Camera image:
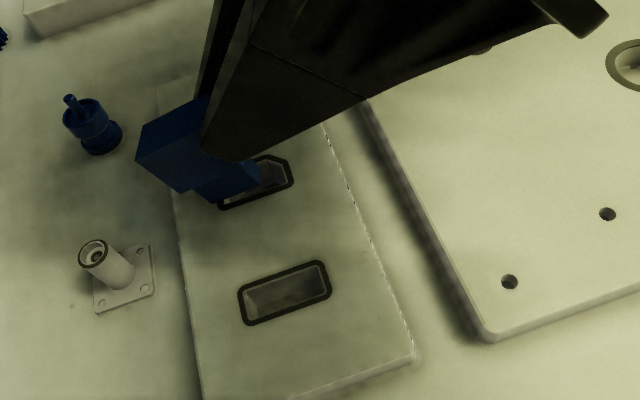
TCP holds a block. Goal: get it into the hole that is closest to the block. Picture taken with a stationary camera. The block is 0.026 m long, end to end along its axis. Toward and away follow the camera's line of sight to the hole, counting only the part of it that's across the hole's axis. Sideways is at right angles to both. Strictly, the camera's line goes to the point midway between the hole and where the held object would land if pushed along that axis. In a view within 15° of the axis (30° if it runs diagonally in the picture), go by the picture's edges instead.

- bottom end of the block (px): (236, 183)
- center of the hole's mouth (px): (251, 179)
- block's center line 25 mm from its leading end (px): (173, 129)
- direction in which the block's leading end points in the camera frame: [0.49, 0.50, 0.71]
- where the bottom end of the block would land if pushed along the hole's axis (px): (241, 192)
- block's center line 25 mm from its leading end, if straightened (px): (203, 124)
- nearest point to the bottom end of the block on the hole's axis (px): (246, 170)
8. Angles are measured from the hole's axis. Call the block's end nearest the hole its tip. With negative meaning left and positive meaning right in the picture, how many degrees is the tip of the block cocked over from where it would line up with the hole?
16°
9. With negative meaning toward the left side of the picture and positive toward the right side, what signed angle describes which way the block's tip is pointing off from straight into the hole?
+16°
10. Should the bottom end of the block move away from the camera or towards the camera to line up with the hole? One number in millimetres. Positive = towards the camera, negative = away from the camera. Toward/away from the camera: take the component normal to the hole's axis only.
-2.7
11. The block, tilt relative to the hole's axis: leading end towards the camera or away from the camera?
towards
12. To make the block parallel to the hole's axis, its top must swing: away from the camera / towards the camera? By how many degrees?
towards, 11 degrees
